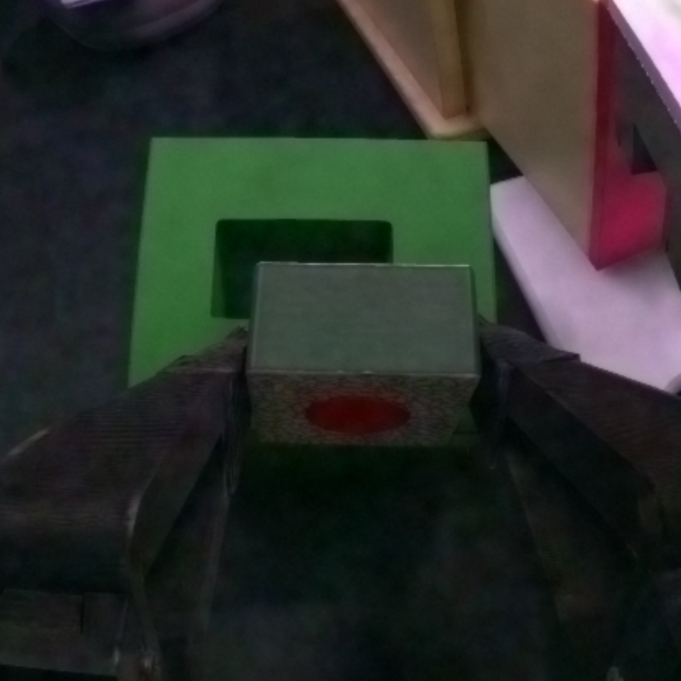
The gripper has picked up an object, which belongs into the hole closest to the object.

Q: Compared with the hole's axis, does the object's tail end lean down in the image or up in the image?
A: Up
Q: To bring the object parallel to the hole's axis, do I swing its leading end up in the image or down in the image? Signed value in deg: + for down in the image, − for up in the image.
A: -12
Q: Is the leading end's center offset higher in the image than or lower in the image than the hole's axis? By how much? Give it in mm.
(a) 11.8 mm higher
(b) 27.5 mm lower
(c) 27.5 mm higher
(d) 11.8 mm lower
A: b
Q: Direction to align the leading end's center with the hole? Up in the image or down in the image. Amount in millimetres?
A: Up, 27.5 mm
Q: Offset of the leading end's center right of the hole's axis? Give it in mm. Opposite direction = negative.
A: 10.5
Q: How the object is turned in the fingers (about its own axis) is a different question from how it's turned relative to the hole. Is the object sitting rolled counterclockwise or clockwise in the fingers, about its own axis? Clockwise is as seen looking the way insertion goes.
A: Clockwise
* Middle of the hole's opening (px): [302, 269]
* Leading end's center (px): [353, 395]
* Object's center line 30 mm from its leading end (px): [359, 333]
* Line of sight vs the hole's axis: 17°
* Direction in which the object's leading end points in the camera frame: [-0.01, 0.51, 0.86]
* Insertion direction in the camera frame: [0.00, 0.31, 0.95]
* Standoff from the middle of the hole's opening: 3.0 mm
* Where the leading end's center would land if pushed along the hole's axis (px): [353, 397]
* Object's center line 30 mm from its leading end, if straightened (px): [358, 371]
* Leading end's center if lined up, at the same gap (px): [302, 265]
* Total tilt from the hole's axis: 12°
